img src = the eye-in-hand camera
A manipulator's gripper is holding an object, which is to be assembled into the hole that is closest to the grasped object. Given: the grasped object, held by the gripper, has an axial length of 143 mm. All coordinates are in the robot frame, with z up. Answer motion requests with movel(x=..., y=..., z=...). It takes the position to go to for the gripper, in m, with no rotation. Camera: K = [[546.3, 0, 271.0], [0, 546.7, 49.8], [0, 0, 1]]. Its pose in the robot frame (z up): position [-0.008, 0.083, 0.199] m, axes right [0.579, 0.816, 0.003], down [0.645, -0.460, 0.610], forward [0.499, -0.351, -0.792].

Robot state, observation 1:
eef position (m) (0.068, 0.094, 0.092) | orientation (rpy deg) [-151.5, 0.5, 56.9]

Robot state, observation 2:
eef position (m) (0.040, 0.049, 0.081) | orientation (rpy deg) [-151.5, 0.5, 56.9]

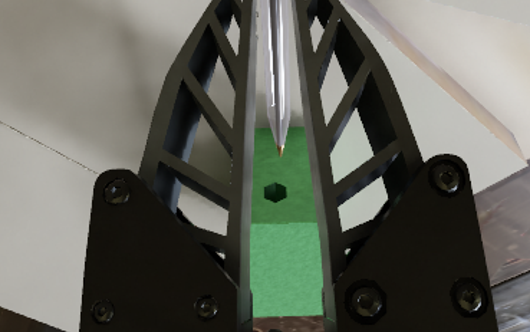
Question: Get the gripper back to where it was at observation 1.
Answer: movel(x=0.068, y=0.094, z=0.092)

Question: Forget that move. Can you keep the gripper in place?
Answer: movel(x=0.040, y=0.049, z=0.081)
